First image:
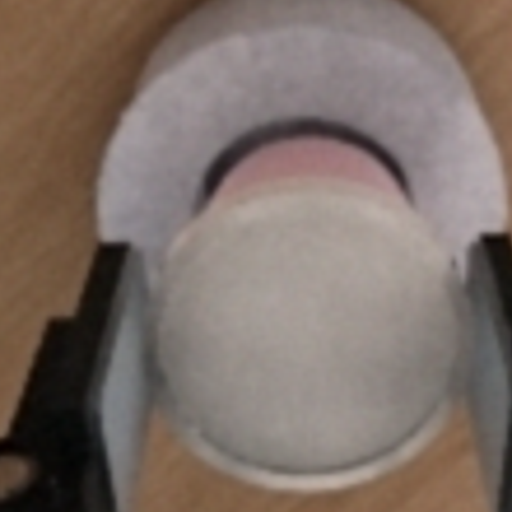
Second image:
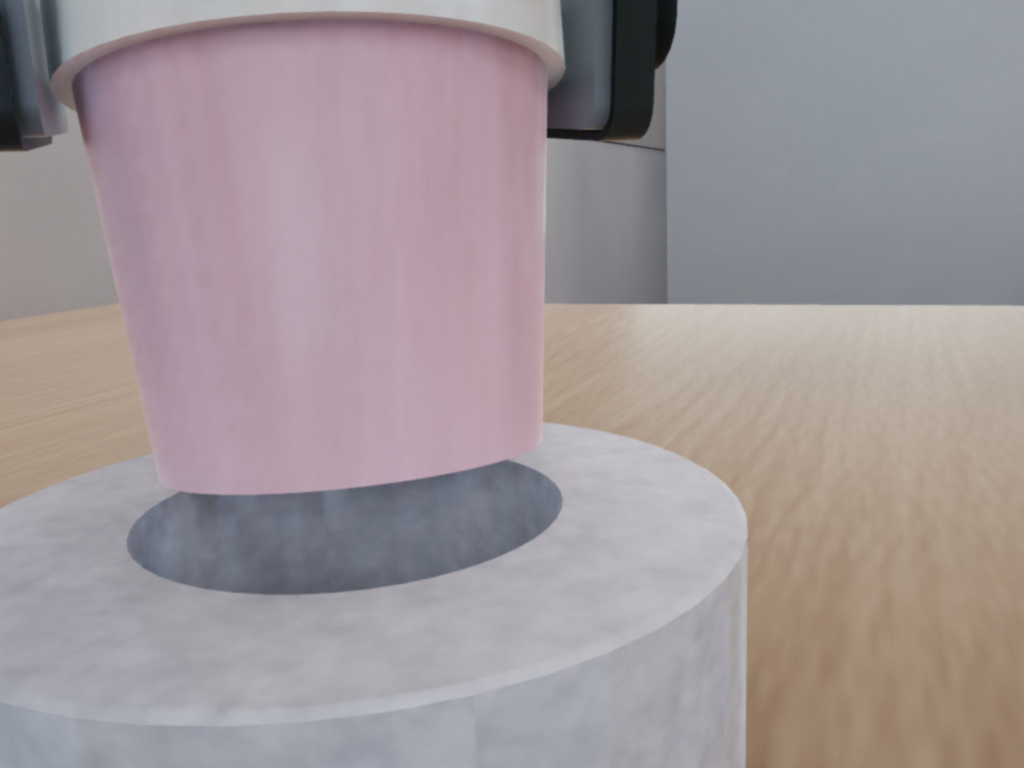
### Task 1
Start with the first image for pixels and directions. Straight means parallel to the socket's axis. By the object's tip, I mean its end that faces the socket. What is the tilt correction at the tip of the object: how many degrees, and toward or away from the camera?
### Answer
7.0° toward the camera
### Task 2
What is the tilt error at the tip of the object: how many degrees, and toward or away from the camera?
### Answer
7.0° away from the camera
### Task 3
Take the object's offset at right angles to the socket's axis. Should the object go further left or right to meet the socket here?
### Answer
left
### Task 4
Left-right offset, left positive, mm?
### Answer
-1.0 mm
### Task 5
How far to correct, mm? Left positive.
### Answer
1.0 mm
